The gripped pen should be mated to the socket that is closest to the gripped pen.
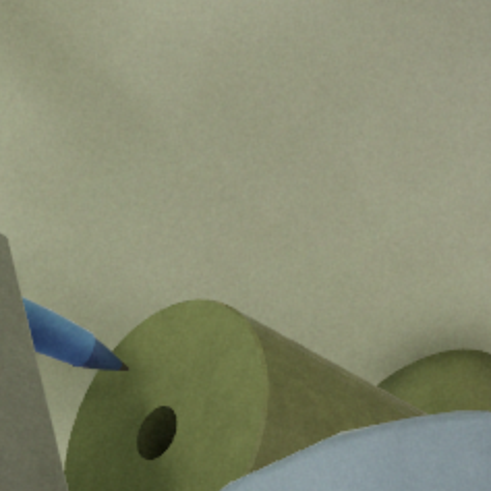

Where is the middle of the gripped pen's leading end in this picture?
(128, 369)

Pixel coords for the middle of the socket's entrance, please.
(156, 432)

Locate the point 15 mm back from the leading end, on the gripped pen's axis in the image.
(51, 335)

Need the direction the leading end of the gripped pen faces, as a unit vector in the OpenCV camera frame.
[0.79, 0.32, 0.53]

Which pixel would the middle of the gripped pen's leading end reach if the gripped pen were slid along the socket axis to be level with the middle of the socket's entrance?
(159, 384)

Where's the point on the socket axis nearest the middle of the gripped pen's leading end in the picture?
(125, 418)

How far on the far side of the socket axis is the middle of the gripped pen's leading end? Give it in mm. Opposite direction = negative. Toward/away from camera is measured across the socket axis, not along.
+4.6

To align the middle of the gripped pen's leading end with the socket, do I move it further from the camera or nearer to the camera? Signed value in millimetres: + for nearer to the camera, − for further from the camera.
+4.6

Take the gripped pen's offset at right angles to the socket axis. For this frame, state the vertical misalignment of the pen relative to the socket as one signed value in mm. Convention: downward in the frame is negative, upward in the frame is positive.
+7.2 mm

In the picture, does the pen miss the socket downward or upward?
It misses upward in the picture.
